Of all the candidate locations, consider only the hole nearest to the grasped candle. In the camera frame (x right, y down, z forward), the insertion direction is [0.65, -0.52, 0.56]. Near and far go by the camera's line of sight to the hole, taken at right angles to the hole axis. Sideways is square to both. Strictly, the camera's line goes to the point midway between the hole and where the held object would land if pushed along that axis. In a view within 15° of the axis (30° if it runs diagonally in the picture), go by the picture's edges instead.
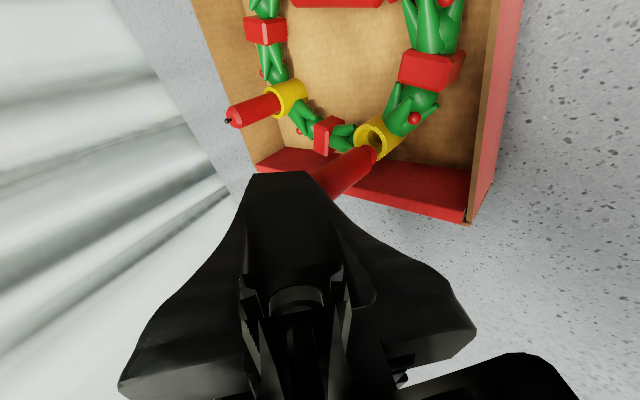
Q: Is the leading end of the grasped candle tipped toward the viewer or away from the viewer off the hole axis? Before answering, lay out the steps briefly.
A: If it were straight, the grasped candle would be seen about 41° from end-on
It's seen about 38° from end-on
Its rear end leans 41 - 38 = 3° toward the viewer, so its leading end points away from the viewer
So: Away
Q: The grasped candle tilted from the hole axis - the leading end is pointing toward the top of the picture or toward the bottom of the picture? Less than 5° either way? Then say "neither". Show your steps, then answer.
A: Leading end at [368, 154]
30 mm back along its center line: [337, 176]
If it were straight, that would be at [335, 179]
The difference has a component of 1.2 px toward the top of the picture
At about 2.05 px/mm, that's 1.2 / 2.05 = 0.6 mm
Its rear end leans asin(0.6 / 30) = 1° that way, so its leading end points toward the bottom of the picture
So: neither
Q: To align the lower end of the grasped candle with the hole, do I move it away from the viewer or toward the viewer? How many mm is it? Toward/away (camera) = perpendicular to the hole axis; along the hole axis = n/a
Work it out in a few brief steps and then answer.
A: Leading end at [368, 154], hole at [368, 143]
Gap along the axis ≈ 14.7 mm
Pushed straight in, it lands at [382, 143]
Its miss has a component of 10.5 px toward the viewer
Scale that way ≈ 1.35 px/mm
Offset = 10.5 / 1.35 = 7.8 mm
So: Away, 7.8 mm
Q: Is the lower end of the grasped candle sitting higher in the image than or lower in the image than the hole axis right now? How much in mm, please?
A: Lower, 4.8 mm
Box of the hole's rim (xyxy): [356, 128, 382, 157]
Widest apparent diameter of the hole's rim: 30 px
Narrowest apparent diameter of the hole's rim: 24 px
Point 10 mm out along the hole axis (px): [359, 150]
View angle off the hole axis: 40°
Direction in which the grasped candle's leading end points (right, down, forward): [0.63, -0.48, 0.61]
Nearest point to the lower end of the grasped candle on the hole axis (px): [355, 153]
